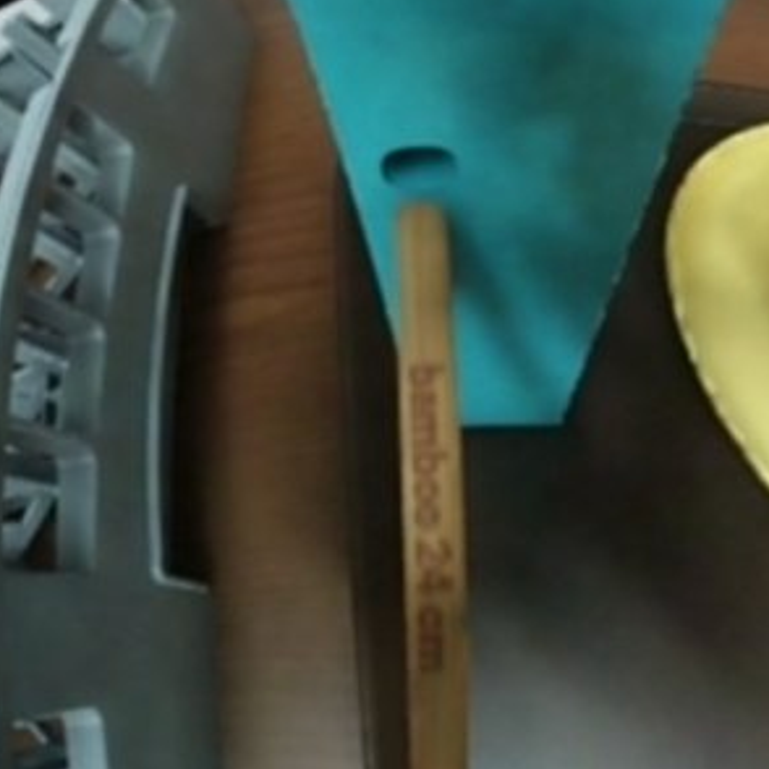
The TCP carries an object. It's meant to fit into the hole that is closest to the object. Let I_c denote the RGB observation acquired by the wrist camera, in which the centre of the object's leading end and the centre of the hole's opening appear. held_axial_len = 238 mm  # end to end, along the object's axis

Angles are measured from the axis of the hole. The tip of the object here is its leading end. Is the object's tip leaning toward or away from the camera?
It's leaning toward the camera.
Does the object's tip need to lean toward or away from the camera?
It needs to lean away from the camera.
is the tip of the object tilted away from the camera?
no
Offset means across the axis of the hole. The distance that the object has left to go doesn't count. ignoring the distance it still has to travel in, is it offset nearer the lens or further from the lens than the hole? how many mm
further from the lens, 8.5 mm
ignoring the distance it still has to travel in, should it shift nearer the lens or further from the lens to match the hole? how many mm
nearer the lens, 8.5 mm
